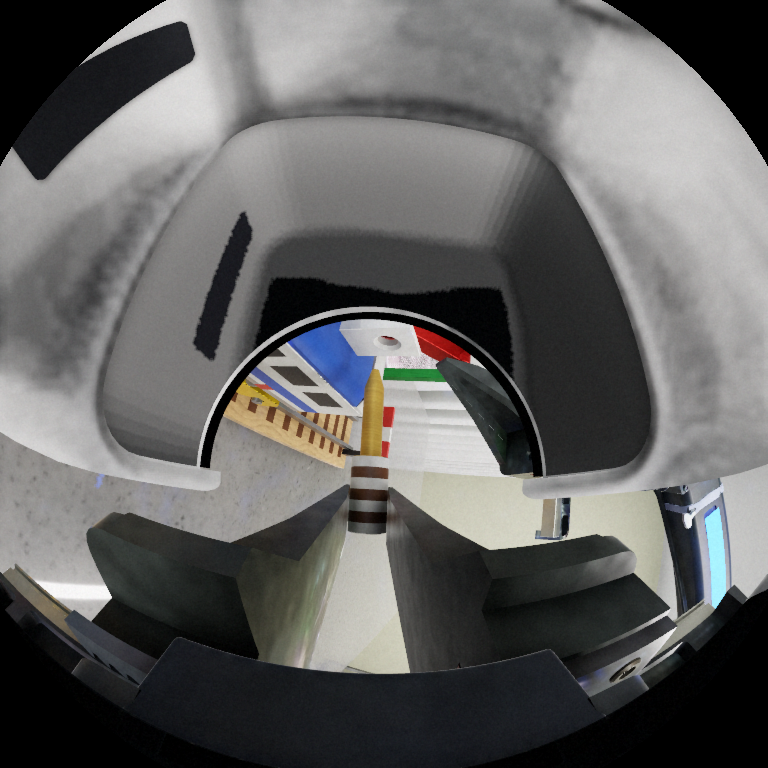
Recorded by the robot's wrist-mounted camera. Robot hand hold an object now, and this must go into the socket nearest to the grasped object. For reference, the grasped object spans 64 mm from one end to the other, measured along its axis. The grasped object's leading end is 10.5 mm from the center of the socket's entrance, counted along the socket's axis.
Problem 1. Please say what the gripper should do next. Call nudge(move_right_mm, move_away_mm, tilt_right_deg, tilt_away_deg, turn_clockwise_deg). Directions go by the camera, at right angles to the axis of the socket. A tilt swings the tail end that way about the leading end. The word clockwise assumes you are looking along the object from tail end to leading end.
nudge(2.6, -5.7, -8, 0, 0)
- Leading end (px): x=375, y=370
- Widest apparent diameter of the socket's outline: 25 px
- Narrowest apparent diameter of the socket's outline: 12 px
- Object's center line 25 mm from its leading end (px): x=372, y=430
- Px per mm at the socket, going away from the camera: 1.2
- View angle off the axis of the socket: 61 degrees
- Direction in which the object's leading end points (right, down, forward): [0.04, -0.93, 0.37]
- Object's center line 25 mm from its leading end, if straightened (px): x=363, y=429
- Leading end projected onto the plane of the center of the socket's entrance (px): x=380, y=348
